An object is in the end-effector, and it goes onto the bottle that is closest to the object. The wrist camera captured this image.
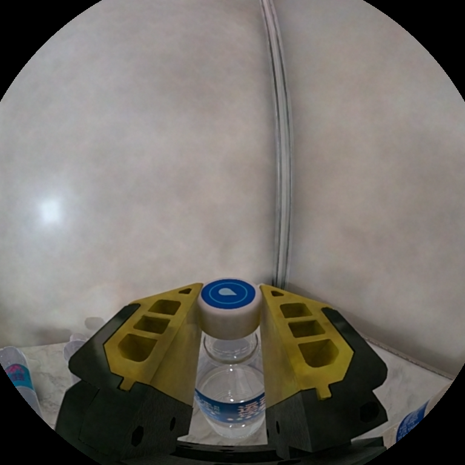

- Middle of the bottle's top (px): (229, 323)
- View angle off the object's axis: 48°
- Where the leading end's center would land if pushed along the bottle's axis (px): (229, 325)
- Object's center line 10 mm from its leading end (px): (228, 301)
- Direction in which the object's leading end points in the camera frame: [0.02, 0.96, 0.27]
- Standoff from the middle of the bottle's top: 5.8 mm
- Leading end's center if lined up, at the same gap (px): (229, 314)
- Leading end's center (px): (229, 317)
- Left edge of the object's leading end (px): (197, 317)
